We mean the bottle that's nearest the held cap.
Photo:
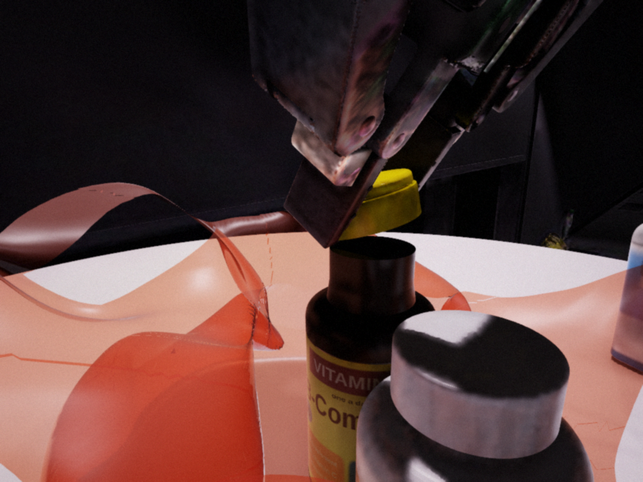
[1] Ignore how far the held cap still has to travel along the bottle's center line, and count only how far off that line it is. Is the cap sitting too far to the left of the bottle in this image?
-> Yes

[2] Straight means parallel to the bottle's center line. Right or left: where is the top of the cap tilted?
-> left
